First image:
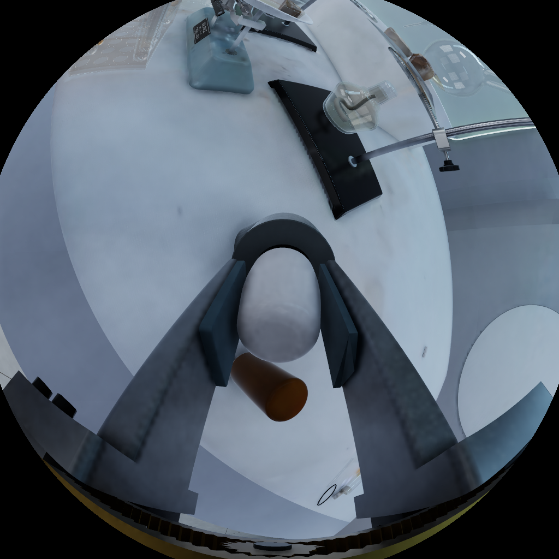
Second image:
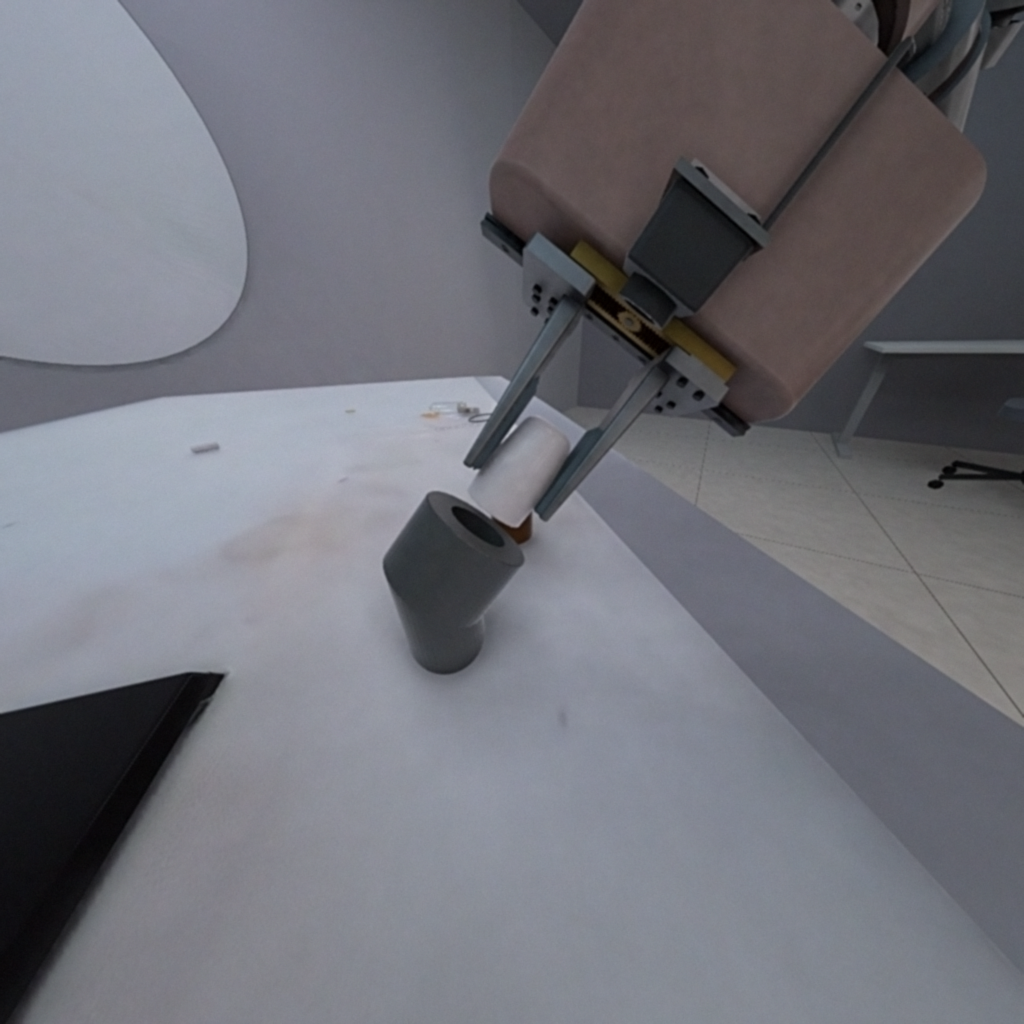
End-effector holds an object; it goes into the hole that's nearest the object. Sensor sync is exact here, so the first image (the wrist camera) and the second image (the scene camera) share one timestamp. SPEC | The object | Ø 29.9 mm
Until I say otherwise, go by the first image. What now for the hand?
Move the object 2.2 mm farther from the camera. Then slide it straight in.
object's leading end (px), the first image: [282, 278]
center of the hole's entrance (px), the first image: [283, 273]
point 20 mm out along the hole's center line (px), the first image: [282, 290]
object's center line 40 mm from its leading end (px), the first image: [278, 330]
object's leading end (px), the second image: [493, 506]
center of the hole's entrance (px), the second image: [478, 526]
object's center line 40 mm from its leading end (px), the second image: [547, 435]
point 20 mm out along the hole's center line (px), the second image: [503, 492]
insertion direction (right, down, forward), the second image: [-0.60, 0.78, 0.17]
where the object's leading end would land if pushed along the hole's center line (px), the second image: [478, 527]
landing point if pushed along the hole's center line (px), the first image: [283, 269]
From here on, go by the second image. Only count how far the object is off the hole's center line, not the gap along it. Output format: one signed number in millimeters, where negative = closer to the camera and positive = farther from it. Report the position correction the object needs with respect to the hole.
2.2
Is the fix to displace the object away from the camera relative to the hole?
Yes
